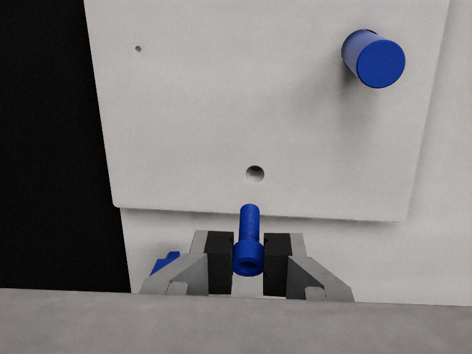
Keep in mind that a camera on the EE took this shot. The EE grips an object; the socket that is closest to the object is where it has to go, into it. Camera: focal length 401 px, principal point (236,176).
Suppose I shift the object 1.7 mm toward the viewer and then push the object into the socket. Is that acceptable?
No. Swing the object's tail end 5.1° to the left and 17.6° toward the viewer, pivoting on its leading end. Then make that move, and push it straight in.

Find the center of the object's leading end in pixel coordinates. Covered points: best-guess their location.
(250,210)

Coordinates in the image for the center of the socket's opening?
(254,174)

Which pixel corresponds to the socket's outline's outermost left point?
(245,172)

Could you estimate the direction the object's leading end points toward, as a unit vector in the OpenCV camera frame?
[0.05, -0.67, 0.74]

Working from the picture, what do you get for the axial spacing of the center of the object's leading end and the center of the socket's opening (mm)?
33.2 mm

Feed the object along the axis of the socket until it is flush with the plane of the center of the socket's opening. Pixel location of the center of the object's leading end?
(255,177)

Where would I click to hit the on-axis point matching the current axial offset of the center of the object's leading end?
(249,206)
